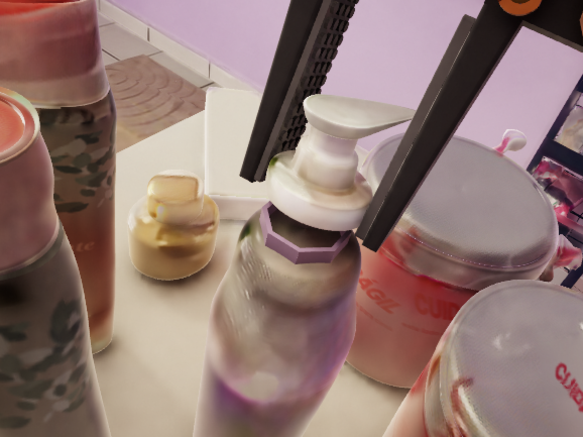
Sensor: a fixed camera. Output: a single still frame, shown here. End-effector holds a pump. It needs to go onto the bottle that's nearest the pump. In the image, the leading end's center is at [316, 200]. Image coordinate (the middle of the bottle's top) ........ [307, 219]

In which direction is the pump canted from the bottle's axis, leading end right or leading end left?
left

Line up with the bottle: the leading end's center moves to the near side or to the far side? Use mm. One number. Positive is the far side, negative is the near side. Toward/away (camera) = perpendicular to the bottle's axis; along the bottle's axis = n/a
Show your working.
Leading end at [316, 200], bottle at [307, 219]
Gap along the axis ≈ 3.4 mm
Pushed straight on, it lands at [314, 208]
Its miss has a component of 12.0 px to the far side
Scale that way ≈ 2.28 px/mm
Offset = 12.0 / 2.28 = 5.3 mm
=> -5.3

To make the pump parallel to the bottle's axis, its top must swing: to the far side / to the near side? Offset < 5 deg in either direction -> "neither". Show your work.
If it were straight, the pump would be seen about 51° from end-on
It's seen about 62° from end-on
Its top leans 62 - 51 = 11° to the far side, so its leading end points to the near side
=> near side

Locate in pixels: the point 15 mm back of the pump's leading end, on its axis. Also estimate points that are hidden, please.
[332, 154]

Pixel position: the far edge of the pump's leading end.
[322, 177]

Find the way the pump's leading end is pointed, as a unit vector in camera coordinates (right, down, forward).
[-0.29, 0.81, 0.50]

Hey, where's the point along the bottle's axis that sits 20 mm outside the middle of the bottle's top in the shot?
[322, 164]

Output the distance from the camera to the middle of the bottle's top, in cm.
15.2 cm

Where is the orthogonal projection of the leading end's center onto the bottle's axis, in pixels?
[309, 210]
